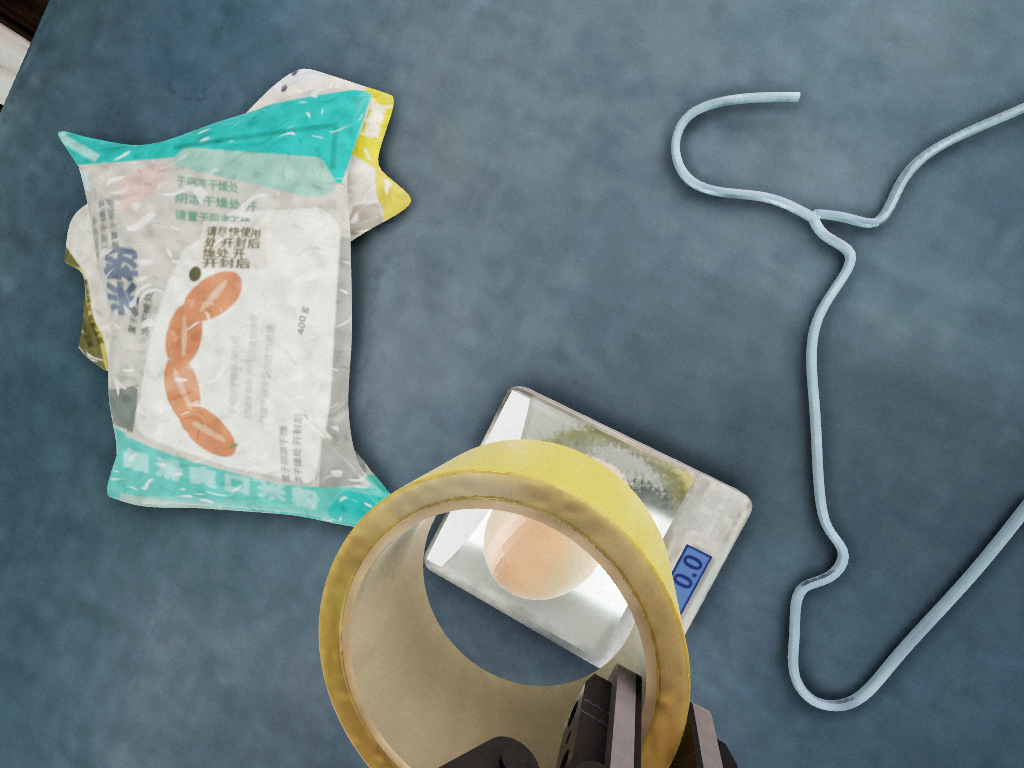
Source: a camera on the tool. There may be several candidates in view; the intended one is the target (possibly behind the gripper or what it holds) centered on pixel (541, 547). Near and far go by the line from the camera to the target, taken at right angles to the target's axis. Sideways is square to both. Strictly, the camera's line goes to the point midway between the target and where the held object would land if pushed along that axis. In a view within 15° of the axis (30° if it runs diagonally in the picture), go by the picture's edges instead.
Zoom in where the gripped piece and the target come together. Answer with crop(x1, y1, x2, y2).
crop(250, 260, 730, 740)
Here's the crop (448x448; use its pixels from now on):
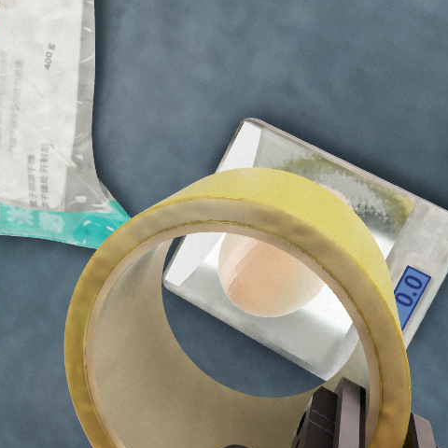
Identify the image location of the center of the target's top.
(271, 267)
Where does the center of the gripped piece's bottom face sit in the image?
(258, 296)
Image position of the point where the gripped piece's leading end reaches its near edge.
(309, 179)
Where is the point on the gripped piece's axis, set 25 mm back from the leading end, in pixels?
(243, 327)
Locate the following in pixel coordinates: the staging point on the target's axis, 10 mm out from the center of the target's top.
(268, 275)
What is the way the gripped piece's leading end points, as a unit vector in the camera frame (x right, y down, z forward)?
[0.22, -0.05, 0.97]
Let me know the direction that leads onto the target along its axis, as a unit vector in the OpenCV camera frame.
[0.18, 0.04, 0.98]
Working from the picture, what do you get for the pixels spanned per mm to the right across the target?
2.5
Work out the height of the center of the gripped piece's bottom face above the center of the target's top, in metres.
0.0105
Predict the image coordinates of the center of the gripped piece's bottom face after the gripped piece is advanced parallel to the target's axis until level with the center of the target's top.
(261, 287)
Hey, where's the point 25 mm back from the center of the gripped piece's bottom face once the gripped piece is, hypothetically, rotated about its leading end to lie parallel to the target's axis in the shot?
(247, 321)
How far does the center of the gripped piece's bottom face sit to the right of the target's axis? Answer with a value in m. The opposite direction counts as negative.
-0.0004
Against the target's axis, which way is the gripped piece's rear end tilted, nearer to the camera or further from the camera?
Further
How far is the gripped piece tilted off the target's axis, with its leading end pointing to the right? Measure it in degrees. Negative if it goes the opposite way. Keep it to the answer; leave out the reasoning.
0
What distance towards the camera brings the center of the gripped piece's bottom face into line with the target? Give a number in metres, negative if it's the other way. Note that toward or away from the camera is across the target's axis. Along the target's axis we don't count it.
0.0092
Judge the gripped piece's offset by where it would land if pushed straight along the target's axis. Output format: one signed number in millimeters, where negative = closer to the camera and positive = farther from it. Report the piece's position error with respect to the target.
9.2
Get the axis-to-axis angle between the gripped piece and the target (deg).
6
